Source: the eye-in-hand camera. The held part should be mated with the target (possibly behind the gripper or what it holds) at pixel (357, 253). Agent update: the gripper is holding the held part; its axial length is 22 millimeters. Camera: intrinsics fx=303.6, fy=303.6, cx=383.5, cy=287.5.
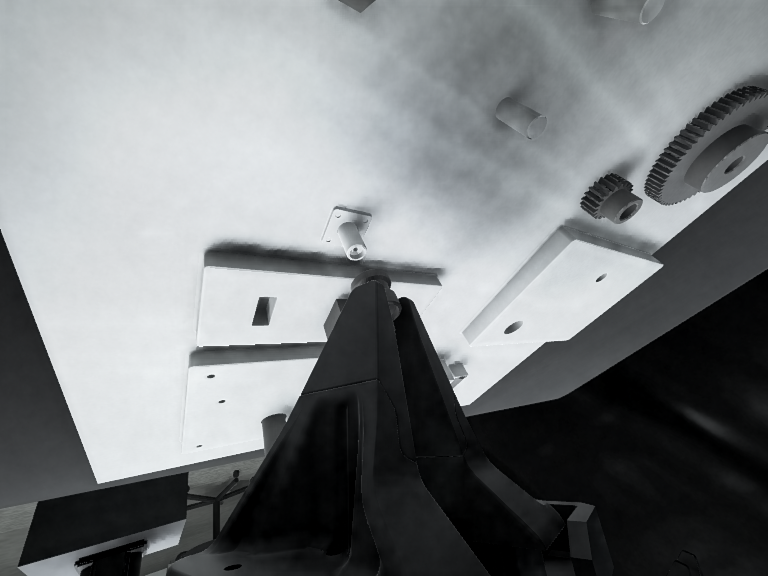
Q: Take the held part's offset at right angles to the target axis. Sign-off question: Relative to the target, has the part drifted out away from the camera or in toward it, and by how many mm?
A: Out away from the camera, 1.7 mm

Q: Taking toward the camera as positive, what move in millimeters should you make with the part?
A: 1.7 mm
